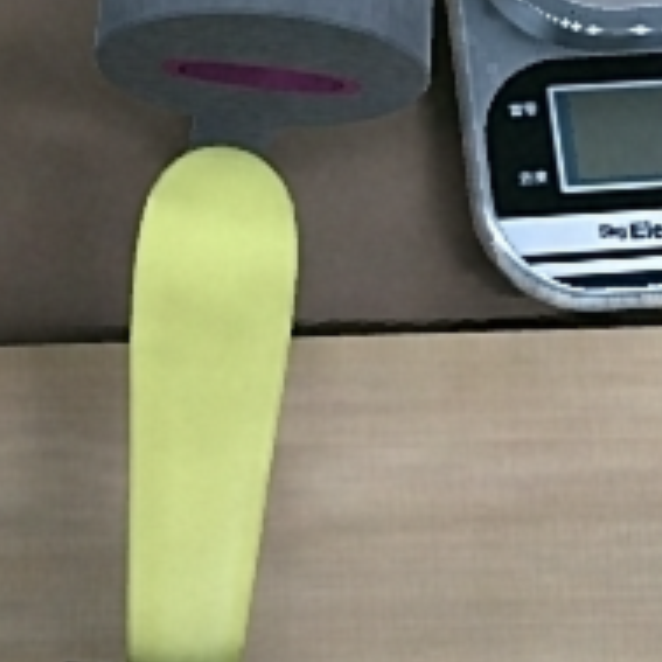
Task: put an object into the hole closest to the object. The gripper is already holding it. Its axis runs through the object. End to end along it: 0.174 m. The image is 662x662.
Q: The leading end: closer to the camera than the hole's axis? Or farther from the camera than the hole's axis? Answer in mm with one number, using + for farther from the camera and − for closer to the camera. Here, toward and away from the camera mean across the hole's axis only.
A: -2
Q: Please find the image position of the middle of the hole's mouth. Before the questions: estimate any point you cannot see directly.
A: (261, 77)
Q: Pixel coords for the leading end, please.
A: (226, 147)
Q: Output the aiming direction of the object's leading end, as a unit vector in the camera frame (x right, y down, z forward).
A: [0.07, -0.95, 0.30]
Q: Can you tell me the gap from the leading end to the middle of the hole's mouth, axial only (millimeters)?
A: 12 mm
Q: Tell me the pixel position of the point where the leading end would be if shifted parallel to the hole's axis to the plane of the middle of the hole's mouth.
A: (233, 71)
